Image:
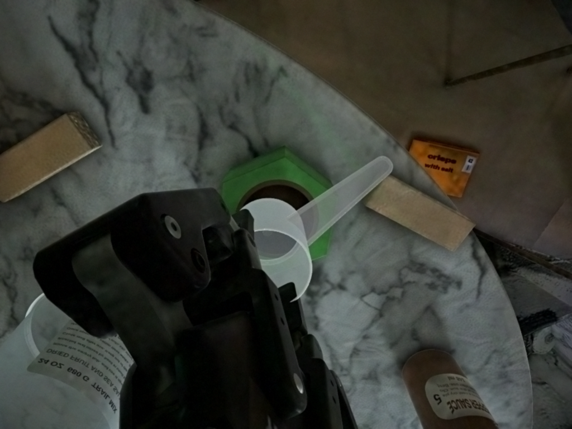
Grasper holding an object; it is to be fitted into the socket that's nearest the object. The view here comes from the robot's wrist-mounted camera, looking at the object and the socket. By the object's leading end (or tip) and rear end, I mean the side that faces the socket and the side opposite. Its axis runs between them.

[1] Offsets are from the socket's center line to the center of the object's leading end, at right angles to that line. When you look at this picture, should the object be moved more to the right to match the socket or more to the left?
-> right
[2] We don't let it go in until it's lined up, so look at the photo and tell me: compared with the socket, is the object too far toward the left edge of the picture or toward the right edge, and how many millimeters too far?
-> Toward the left edge, 5.4 mm
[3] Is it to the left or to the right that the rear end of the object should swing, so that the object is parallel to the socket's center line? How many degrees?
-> left, 1°
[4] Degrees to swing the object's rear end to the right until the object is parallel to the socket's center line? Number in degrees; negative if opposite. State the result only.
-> -1
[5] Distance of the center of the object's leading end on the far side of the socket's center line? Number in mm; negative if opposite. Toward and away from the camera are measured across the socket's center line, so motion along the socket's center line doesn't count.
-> 6.1
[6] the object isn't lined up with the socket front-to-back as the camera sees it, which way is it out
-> back, away from the camera
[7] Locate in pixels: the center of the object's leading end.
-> [267, 231]
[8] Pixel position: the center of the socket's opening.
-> [276, 220]
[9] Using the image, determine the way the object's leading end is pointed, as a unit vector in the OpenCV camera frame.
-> [-0.03, -0.37, 0.93]
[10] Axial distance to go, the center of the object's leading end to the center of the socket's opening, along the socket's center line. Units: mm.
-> 3.3 mm
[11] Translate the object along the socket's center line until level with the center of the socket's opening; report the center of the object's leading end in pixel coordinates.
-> [267, 229]
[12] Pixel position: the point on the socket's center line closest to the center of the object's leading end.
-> [276, 222]
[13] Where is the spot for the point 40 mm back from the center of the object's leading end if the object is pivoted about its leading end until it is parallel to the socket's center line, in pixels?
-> [264, 264]
